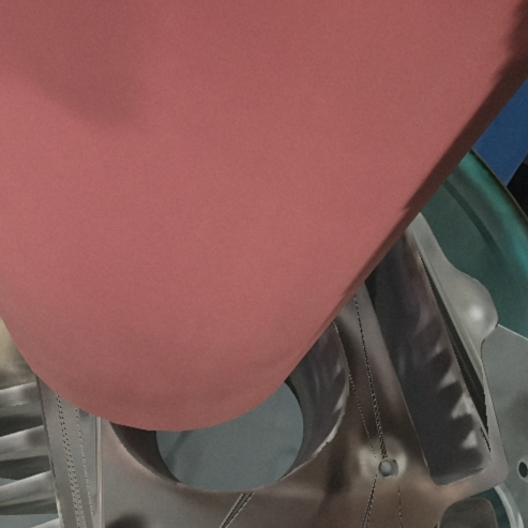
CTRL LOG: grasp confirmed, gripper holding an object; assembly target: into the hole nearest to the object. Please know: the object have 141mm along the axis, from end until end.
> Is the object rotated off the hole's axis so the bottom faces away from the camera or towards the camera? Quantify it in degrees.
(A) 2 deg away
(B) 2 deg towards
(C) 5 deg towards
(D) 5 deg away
C

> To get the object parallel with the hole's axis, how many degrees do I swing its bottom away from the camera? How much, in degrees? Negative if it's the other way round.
+5

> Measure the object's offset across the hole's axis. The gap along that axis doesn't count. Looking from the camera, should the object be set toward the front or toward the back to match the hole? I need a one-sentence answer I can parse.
It should be set toward the front.

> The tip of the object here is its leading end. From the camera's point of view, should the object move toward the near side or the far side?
Toward the near side.

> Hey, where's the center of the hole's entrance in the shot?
x=235, y=376

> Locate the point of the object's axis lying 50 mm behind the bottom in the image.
x=215, y=45

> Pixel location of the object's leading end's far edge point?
x=159, y=192

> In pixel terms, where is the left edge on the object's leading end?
x=3, y=300

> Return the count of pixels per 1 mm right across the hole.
5.0

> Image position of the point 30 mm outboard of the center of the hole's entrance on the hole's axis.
x=238, y=327

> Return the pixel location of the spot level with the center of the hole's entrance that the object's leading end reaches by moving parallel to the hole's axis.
x=182, y=335
